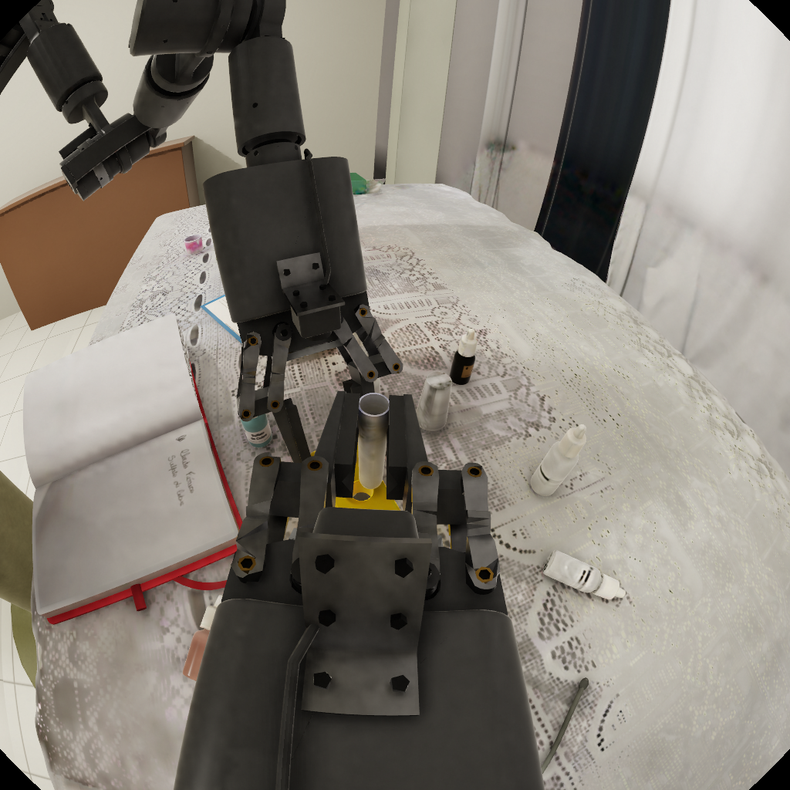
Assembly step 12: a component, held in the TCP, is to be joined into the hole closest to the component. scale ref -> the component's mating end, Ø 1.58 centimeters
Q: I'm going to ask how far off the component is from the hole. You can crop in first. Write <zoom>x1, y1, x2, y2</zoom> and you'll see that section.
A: <zoom>320, 400, 430, 510</zoom>
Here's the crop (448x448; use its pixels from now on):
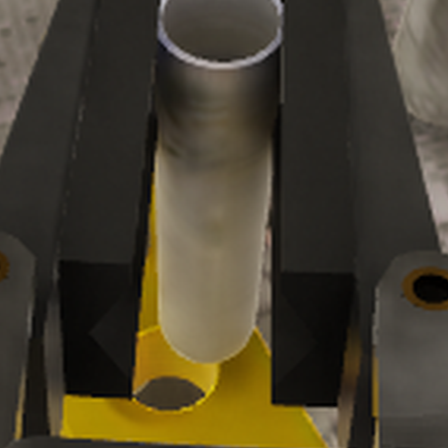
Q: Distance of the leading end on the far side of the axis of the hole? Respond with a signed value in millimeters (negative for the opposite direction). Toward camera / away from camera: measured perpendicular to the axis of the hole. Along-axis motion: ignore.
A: +3.2
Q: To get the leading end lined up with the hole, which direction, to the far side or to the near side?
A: Near side
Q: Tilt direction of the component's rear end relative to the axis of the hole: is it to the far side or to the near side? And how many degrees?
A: Far side, 1°
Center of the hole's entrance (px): (168, 368)
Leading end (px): (206, 334)
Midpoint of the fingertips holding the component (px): (219, 52)
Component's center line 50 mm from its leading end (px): (214, 147)
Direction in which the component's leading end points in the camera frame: [-0.08, 0.71, 0.70]
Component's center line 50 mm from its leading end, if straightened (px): (213, 153)
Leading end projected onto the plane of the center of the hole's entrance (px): (205, 352)
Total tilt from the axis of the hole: 1°
